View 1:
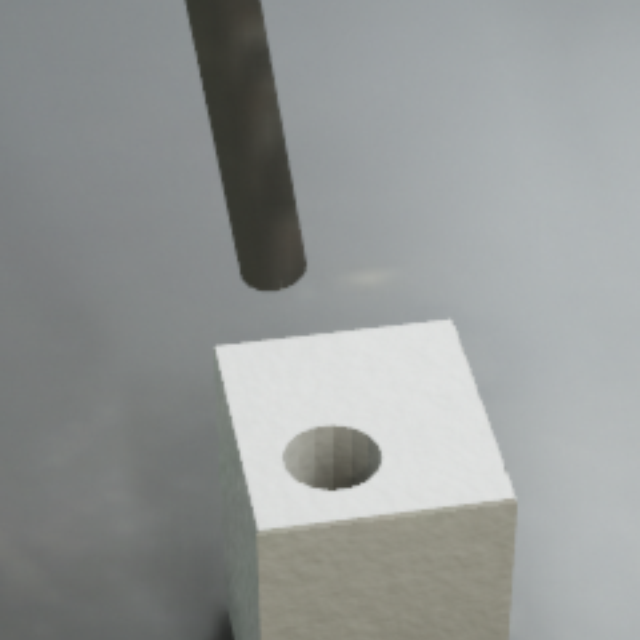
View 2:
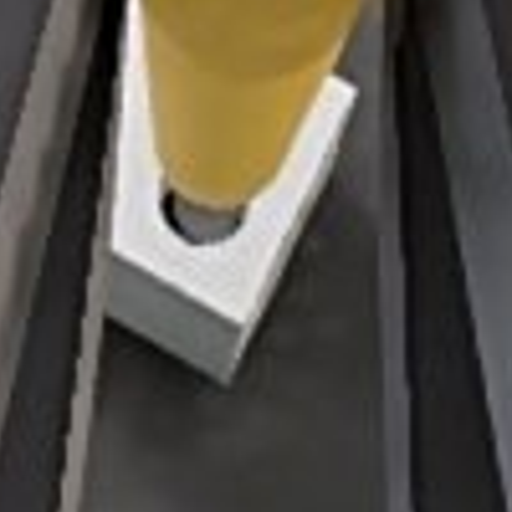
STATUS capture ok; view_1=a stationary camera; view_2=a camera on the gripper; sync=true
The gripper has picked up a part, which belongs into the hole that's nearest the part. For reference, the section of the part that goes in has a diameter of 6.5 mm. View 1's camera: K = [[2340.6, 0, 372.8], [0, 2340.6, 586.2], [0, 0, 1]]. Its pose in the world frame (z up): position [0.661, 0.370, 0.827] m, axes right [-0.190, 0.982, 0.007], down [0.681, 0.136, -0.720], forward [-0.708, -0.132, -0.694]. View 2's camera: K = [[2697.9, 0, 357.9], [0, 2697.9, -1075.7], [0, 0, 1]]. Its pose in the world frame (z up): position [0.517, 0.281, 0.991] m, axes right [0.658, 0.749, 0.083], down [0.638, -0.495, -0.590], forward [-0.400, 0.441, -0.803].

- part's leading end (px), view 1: [274, 273]
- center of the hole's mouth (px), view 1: [332, 457]
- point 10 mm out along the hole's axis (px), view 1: [331, 384]
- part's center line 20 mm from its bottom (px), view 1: [242, 105]
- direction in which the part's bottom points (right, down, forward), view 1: [0.11, 0.67, 0.73]
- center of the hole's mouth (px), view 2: [204, 194]
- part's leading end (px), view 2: [208, 209]
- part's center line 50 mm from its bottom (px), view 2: [214, 174]
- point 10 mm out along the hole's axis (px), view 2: [208, 175]
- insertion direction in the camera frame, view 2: [-0.08, 0.59, 0.80]
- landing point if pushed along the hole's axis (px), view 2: [199, 259]
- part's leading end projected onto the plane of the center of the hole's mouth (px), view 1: [280, 480]
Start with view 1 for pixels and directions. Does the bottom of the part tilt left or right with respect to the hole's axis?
right
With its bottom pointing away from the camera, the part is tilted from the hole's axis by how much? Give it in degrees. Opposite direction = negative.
3
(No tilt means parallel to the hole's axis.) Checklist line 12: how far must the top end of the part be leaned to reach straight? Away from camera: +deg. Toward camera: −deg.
3°
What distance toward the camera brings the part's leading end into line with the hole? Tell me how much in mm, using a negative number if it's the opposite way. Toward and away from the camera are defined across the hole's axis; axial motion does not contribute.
-4
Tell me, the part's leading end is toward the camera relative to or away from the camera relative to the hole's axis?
toward
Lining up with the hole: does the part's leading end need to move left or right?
right
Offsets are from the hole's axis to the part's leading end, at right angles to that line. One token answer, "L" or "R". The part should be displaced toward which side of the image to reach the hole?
R
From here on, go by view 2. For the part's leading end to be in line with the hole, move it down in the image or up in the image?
up
